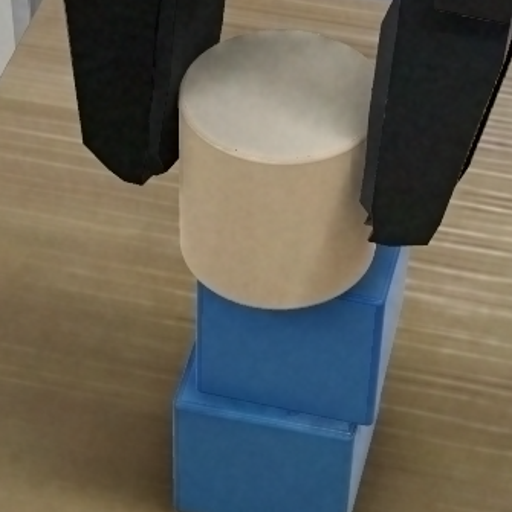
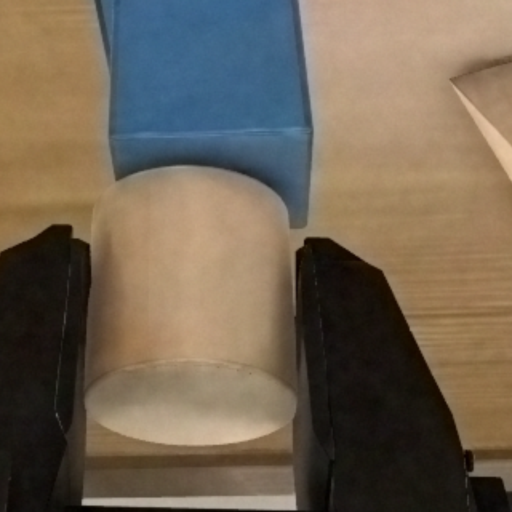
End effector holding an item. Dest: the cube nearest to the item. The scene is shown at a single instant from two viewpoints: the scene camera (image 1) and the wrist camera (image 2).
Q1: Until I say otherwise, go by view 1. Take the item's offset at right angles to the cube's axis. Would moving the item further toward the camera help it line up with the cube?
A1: No
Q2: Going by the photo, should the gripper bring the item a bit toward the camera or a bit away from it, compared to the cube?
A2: A bit away from the camera, 5 mm.
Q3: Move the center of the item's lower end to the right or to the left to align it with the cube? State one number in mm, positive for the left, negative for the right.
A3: -5
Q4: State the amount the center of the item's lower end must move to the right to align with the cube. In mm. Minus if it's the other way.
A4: 5
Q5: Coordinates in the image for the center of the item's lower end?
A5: [278, 239]
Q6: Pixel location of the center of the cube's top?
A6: [311, 221]
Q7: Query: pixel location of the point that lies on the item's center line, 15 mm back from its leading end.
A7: [280, 165]
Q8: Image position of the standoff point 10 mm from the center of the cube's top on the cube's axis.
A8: [313, 173]
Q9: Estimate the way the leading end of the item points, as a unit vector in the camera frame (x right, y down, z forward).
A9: [-0.03, 0.77, 0.64]
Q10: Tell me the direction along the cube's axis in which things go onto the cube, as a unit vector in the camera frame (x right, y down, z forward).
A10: [-0.04, 0.77, 0.64]
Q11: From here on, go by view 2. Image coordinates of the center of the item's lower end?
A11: [190, 215]
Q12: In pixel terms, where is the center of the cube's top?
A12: [213, 186]
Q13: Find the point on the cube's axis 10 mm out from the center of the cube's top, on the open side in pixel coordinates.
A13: [214, 248]
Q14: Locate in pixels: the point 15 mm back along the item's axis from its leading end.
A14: [190, 309]
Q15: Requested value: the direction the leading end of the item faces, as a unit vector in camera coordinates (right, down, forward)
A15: [0.03, -0.75, 0.66]
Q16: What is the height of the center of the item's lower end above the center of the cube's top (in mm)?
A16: 1
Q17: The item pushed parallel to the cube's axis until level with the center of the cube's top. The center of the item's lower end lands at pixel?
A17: [190, 208]
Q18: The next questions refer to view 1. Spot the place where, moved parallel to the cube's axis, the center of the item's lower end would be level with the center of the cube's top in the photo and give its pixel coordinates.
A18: [278, 245]
